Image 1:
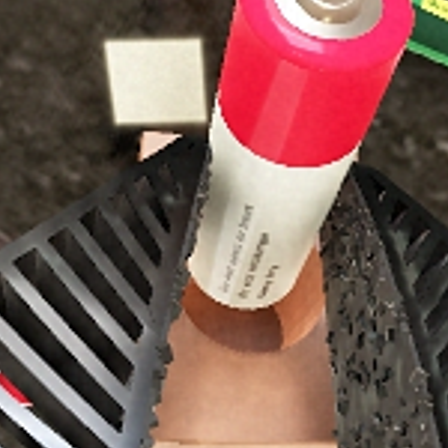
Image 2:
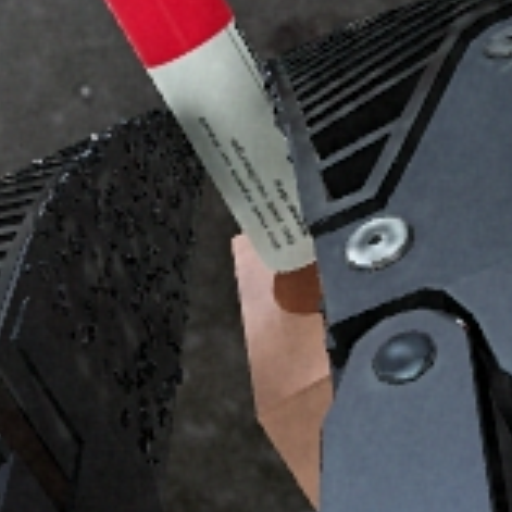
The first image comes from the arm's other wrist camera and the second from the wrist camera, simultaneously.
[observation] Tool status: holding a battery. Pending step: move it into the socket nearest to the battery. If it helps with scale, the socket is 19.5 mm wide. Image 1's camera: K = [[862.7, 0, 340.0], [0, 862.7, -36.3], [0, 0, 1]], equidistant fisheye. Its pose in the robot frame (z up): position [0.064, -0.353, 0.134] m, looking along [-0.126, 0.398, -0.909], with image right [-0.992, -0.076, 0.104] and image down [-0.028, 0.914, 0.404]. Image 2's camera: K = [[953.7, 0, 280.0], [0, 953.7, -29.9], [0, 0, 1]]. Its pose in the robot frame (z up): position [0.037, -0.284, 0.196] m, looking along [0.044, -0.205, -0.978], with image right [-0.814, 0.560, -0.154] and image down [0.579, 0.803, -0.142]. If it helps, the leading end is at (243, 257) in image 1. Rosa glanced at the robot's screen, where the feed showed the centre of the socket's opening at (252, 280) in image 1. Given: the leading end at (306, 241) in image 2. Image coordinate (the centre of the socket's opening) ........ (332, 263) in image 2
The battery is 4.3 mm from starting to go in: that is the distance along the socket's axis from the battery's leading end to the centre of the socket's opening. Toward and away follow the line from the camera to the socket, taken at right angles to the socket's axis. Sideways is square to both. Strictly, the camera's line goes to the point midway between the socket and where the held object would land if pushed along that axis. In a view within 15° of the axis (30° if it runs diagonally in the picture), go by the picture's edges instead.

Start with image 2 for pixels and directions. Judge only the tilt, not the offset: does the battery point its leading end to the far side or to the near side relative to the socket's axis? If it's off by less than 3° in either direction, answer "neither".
Near side
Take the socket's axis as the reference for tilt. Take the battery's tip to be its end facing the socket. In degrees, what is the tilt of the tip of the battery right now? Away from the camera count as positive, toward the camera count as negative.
-6°
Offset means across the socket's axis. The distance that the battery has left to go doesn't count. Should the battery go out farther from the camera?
No
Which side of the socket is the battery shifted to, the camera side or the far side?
The far side, 2 mm.
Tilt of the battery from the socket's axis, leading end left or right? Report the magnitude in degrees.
0°
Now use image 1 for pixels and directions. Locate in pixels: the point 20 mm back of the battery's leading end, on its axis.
(269, 179)
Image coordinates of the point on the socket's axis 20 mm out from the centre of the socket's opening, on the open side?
(283, 226)
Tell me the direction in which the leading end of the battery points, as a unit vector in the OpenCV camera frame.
[-0.22, 0.69, 0.69]
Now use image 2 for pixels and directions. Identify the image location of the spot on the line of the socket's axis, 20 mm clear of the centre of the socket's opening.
(270, 154)
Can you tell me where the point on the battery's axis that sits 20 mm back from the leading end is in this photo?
(239, 127)
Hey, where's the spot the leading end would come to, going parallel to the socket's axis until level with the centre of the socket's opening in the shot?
(319, 263)
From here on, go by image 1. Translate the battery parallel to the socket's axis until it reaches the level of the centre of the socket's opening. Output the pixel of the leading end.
(238, 268)
